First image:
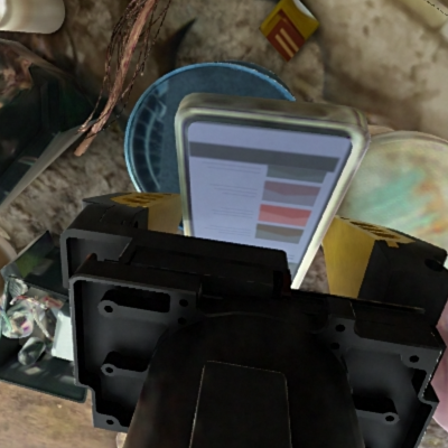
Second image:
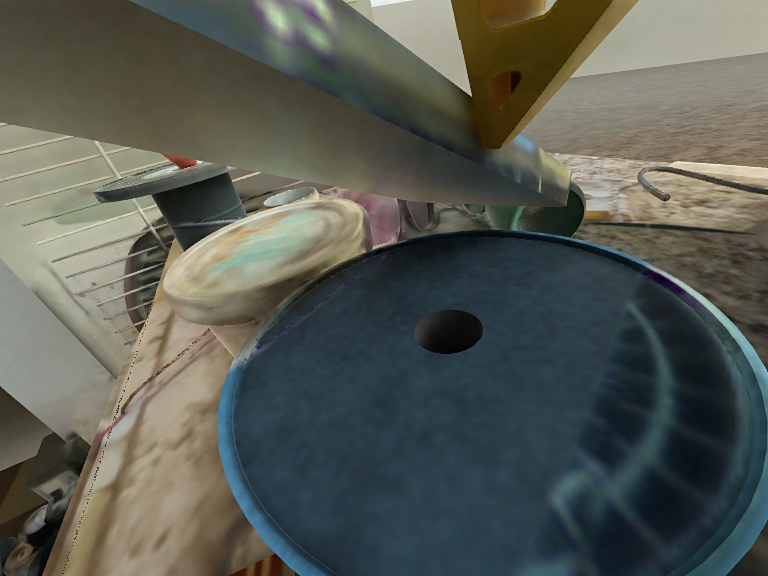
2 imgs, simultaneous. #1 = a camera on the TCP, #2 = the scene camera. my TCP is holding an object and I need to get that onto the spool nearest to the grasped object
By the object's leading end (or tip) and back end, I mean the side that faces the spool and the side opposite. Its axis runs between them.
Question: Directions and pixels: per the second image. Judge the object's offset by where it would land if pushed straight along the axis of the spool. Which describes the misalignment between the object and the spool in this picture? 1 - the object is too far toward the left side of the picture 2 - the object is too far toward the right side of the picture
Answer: 1
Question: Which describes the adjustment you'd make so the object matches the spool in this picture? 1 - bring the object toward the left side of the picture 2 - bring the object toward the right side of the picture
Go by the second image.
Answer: 2
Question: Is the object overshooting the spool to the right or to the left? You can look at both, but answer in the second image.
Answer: left
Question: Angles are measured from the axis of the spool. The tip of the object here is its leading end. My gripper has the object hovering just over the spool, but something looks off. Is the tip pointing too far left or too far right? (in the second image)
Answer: Too far left.
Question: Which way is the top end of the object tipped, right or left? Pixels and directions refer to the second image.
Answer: It's tipped right.
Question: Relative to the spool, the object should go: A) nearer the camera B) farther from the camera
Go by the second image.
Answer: A
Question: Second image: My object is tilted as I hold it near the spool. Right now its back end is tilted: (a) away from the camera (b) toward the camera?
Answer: a
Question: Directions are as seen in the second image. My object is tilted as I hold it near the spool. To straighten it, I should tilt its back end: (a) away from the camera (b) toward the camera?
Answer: b
